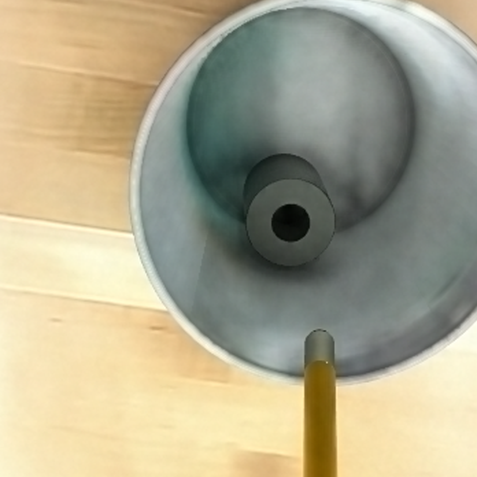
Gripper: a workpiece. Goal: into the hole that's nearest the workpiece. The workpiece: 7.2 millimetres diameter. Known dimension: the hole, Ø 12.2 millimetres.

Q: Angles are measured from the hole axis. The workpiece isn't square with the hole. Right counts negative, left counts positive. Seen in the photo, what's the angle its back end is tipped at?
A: 4°

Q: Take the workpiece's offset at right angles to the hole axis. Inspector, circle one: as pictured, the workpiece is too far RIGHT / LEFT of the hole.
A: Right

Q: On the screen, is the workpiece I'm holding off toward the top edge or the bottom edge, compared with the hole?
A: bottom

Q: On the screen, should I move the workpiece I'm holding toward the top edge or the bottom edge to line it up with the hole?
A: top

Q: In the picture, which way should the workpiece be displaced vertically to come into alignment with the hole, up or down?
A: Up

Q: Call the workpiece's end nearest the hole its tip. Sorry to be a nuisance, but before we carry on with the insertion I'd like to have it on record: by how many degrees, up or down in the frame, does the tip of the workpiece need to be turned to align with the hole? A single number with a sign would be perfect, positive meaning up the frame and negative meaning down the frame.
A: -12°

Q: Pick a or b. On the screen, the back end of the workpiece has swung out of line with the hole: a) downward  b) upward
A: a

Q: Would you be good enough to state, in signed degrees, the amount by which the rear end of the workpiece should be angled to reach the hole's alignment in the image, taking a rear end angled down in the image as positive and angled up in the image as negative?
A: -12°
